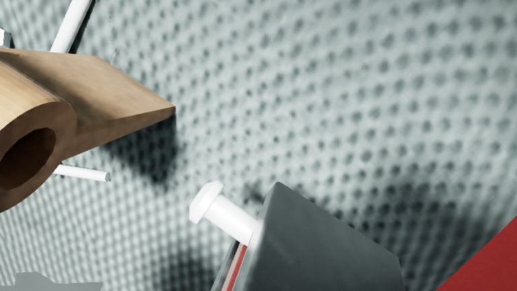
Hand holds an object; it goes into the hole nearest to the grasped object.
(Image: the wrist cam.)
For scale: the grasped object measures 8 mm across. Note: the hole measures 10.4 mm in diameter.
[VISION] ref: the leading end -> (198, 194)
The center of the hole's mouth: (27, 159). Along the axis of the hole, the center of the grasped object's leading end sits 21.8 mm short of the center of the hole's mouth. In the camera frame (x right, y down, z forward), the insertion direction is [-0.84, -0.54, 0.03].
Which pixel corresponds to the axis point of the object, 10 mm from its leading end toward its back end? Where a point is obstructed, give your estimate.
(248, 230)
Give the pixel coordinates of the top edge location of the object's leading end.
(212, 175)
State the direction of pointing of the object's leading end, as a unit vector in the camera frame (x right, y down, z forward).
[-0.82, -0.58, 0.02]
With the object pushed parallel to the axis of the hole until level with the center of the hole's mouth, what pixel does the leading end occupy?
(87, 123)
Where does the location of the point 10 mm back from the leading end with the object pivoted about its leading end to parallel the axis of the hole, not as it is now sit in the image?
(249, 228)
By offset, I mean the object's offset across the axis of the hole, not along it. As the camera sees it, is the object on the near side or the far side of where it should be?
the far side
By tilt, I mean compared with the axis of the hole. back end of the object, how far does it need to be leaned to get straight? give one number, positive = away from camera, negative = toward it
-2°
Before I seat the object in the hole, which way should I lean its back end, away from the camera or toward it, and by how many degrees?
Toward the camera, by 2 degrees.
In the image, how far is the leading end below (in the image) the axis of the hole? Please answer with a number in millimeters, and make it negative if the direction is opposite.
-9.1
